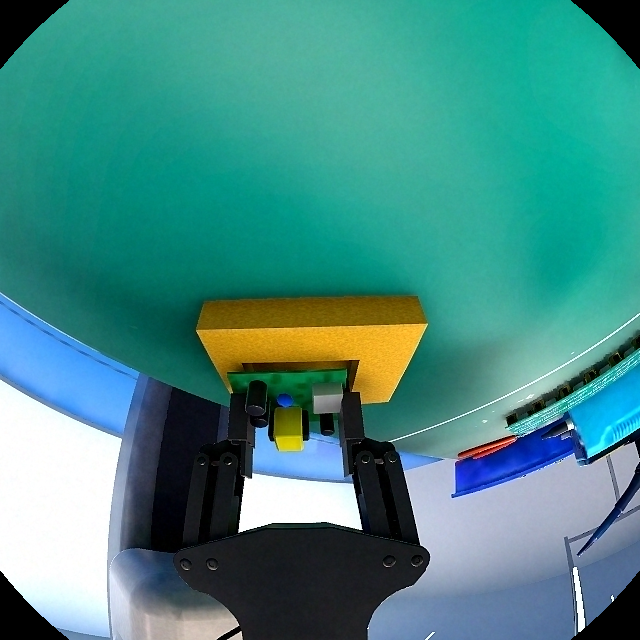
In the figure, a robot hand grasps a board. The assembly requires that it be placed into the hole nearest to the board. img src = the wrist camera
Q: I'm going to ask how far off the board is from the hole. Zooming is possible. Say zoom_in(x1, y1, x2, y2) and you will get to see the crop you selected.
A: zoom_in(190, 240, 460, 510)
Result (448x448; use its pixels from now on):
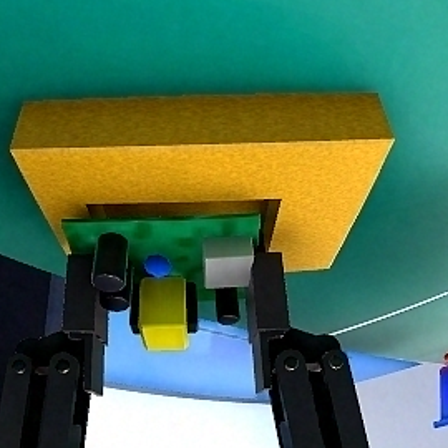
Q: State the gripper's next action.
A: Swing the board's rear end 13° away from the viewer, pivoting on its leading end. Move the board 5.6 mm to the right and 1.7 mm away from the viewer. Then slide it straight in.
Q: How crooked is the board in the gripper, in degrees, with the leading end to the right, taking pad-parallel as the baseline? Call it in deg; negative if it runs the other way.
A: 0
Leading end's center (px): (165, 262)
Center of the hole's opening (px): (185, 236)
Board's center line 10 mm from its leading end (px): (164, 293)
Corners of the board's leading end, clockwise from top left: (61, 218), (260, 212), (251, 294), (90, 299)
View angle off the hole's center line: 62°
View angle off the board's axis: 53°
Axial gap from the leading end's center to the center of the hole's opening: 8.7 mm
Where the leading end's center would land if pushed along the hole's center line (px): (165, 233)
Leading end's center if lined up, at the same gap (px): (186, 265)
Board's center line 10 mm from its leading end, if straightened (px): (164, 297)
